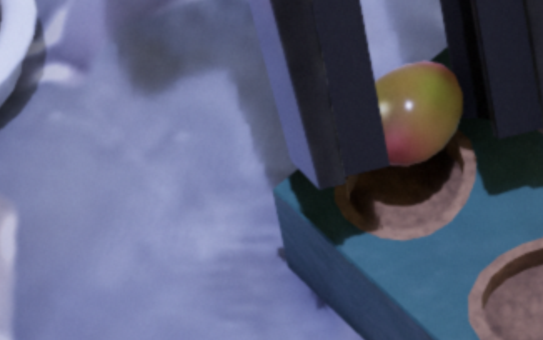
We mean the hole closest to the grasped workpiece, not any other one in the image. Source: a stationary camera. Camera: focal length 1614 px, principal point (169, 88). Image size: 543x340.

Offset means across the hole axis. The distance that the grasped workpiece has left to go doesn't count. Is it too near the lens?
No

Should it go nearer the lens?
Yes

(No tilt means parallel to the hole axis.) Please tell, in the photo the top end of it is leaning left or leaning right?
left

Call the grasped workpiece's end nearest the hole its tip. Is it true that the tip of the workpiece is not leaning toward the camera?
Yes

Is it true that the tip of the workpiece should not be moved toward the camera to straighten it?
No

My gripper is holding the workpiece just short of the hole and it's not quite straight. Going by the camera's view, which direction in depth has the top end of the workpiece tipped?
Toward the camera

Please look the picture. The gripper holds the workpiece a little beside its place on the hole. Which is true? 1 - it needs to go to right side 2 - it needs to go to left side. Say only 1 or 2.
2
